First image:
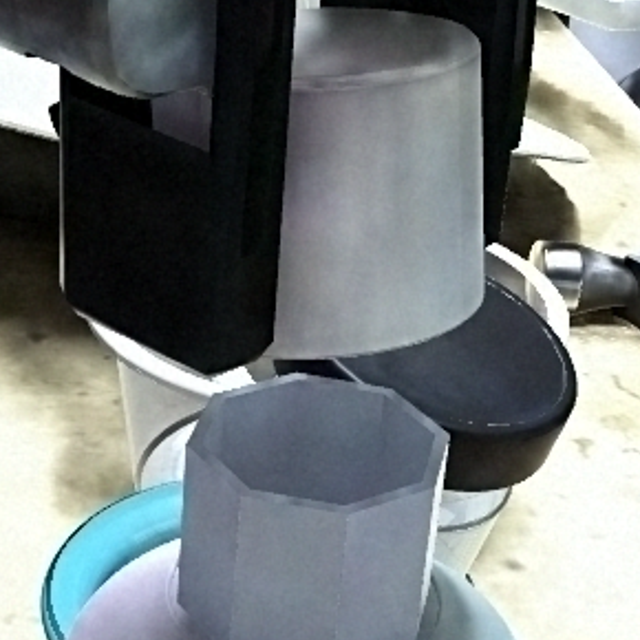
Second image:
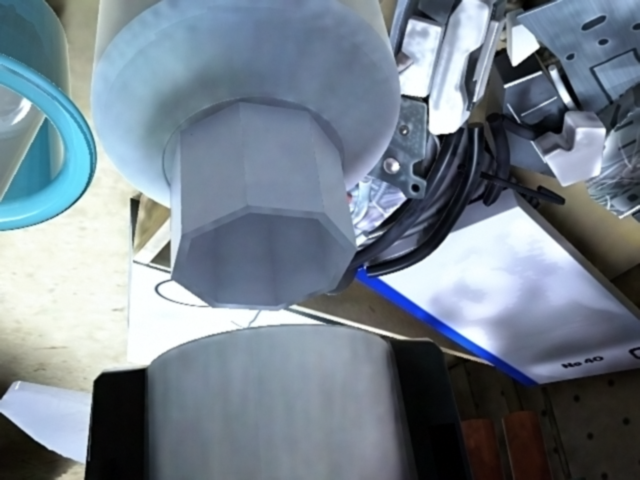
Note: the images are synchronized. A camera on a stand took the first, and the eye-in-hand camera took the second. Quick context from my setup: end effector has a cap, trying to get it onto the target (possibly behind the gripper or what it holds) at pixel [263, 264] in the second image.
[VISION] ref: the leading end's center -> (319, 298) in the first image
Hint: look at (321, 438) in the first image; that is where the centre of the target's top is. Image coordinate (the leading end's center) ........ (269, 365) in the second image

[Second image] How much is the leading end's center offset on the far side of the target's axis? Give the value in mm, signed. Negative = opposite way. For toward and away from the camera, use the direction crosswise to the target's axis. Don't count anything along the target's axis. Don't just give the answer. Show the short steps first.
The second image: leading end at (269, 365), target at (263, 264)
The first image: leading end at (319, 298), target at (321, 438)
Let g be the gap along the axis, d the offset away from the second image's camera, and s the offset to the right in the second image
s ≈ -0.4 mm
In the second image it looks 13.5 mm out along the axis: 0.82 g + 0.57 d = 13.5
In the first image it looks -1.5 mm across the axis (right is positive): -0.8 d - 0.6 s = -1.5
Solving: g = 15.0 mm, d = 2.2 mm
Answer: +2.2
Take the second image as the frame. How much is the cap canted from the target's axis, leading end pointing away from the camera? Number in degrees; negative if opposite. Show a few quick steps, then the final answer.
Leading end at (269, 365)
10 mm back along its center line: (276, 441)
If it were straight, that would be at (276, 437)
The difference has a component of 5.0 px away from the camera
At about 2.91 px/mm, that's 5.0 / 2.91 = 1.7 mm
Its tail end leans asin(1.7 / 10) = 10° that way, so its leading end points toward the camera
Answer: -10
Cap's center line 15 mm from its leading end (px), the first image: (311, 150)
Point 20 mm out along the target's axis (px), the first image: (338, 259)
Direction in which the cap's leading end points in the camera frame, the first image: [0.02, 0.93, 0.36]
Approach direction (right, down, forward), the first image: [-0.11, 0.88, 0.46]
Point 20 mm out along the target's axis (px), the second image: (275, 393)
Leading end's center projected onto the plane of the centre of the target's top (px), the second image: (261, 272)
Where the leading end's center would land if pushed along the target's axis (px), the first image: (307, 428)
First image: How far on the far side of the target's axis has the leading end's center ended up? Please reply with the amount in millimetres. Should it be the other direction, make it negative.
+1.6
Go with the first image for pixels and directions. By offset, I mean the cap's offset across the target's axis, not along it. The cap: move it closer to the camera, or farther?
Closer
